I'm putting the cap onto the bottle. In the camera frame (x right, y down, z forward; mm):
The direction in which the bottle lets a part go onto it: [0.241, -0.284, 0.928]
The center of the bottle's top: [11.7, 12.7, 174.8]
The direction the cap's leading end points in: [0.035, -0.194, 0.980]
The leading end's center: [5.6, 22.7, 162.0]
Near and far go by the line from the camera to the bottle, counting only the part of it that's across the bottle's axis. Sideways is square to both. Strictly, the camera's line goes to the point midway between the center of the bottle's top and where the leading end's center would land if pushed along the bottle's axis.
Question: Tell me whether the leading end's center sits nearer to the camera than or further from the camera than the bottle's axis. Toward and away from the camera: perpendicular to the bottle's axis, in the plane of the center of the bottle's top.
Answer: further
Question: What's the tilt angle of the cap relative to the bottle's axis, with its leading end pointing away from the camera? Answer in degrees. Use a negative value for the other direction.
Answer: 10
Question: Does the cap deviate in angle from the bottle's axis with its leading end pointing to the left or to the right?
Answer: left
